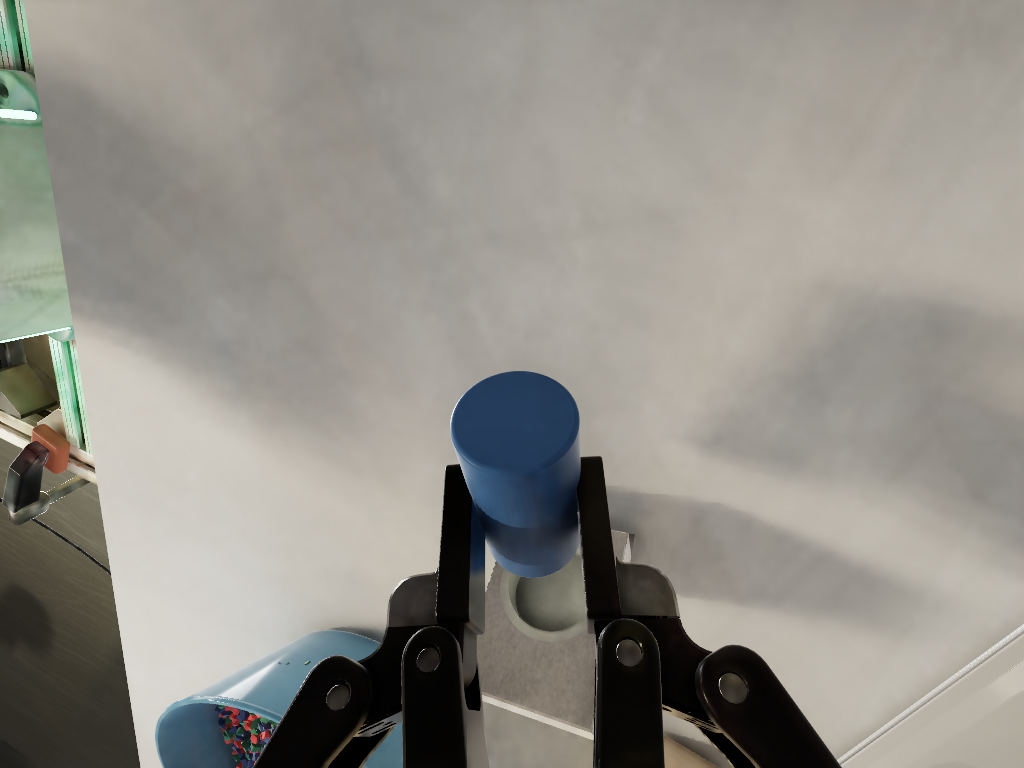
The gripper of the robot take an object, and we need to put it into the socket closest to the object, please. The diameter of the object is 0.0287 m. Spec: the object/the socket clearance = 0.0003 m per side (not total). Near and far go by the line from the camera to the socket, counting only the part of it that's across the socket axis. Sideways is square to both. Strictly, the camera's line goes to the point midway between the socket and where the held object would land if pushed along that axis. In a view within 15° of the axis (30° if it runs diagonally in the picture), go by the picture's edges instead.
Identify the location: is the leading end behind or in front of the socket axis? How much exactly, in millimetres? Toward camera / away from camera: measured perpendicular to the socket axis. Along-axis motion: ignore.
7.1 mm behind
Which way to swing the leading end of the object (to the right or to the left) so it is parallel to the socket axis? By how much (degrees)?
6 degrees right
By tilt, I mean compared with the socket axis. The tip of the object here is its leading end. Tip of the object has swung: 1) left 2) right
1
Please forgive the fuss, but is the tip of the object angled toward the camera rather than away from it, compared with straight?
No
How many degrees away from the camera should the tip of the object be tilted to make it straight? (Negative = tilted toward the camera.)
-2°
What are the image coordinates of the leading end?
(533, 531)
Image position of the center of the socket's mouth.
(551, 583)
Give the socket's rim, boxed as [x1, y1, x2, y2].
[508, 541, 596, 631]
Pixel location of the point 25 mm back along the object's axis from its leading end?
(526, 490)
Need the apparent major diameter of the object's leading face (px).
94
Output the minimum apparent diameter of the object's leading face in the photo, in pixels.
89
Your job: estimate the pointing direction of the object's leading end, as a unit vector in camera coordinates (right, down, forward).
[0.11, 0.65, 0.75]
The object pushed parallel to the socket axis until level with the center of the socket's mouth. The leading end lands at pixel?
(547, 562)
